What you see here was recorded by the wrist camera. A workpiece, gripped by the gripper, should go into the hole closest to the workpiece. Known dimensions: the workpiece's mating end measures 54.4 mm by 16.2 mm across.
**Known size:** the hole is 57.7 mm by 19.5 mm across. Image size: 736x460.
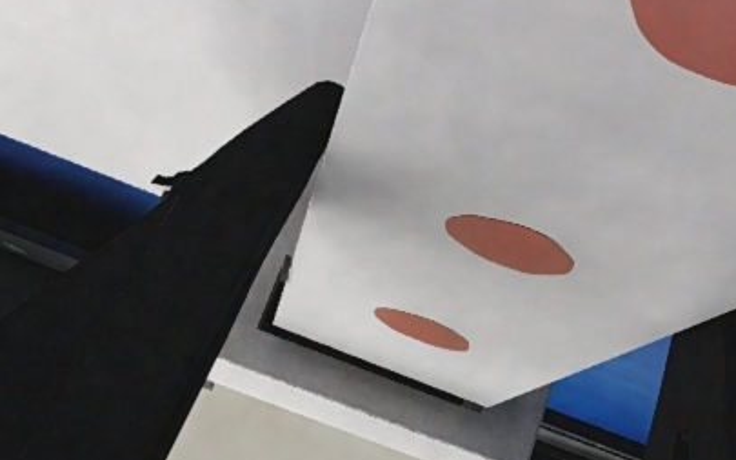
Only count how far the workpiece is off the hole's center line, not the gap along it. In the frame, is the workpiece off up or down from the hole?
down
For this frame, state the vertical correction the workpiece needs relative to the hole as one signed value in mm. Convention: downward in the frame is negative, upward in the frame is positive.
+1.1 mm
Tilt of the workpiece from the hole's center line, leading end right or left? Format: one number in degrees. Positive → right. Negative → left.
0
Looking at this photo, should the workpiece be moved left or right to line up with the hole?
It should be moved left.
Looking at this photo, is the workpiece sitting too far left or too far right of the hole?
It's sitting too far right.
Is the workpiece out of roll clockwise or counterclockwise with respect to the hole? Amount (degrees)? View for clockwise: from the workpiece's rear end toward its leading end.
0°
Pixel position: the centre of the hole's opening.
(384, 334)
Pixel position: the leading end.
(393, 335)
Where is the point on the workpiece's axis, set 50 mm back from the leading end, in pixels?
(438, 289)
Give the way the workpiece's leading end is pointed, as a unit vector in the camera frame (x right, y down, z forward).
[-0.21, 0.18, 0.96]
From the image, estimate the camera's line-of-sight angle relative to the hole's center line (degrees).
14°
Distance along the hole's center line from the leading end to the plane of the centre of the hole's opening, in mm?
Can't tell exactly from nearly end-on: probably 0 to 13 mm. A side view would settle it.
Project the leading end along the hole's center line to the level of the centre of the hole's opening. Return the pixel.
(389, 339)
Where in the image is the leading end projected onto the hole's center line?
(387, 330)
